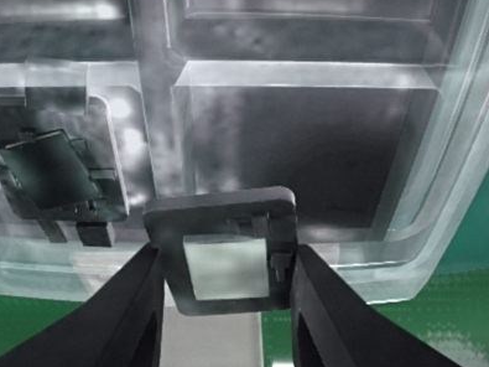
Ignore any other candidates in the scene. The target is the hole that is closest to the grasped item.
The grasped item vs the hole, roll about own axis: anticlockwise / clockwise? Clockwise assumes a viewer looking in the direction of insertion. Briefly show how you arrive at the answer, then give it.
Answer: Across its leading end, its midline runs from [162, 259] to [298, 247]
Matched to the hole, that would run from [161, 252] to [298, 254]
So it's rolled about 9° anticlockwise
So: Anticlockwise

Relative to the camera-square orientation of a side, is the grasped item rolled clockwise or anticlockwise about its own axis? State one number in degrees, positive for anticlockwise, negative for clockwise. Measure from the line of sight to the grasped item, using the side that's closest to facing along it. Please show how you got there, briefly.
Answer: Across its leading end, its midline runs from [162, 259] to [298, 247]
Square to the camera, that would run from [161, 252] to [298, 254]
So it's rolled about 8° anticlockwise
So: 8

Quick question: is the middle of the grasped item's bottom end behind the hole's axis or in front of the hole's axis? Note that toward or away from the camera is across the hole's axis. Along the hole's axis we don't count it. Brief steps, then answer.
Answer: Leading end at [229, 254], hole at [297, 208]
Gap along the axis ≈ 4.9 mm
Pushed straight in, it lands at [229, 235]
Its miss has a component of 23.3 px away from the viewer
Scale that way ≈ 2.75 px/mm
Offset = 23.3 / 2.75 = 8.5 mm
So: Behind

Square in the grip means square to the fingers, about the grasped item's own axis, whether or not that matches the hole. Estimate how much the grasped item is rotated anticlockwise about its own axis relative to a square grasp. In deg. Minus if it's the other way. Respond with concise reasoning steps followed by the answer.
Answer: Across its leading end, its midline runs from [162, 259] to [298, 247]
Square in the fingers, that would run from [161, 252] to [298, 254]
So it's rolled about 9° anticlockwise
So: 9

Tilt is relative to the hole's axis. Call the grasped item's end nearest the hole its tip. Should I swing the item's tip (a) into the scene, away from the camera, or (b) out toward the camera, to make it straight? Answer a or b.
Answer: b

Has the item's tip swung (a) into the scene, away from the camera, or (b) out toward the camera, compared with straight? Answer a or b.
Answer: a
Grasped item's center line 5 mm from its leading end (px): [229, 273]
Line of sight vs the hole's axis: 53°
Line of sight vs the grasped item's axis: 52°
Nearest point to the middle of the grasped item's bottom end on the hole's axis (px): [299, 227]
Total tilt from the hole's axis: 6°
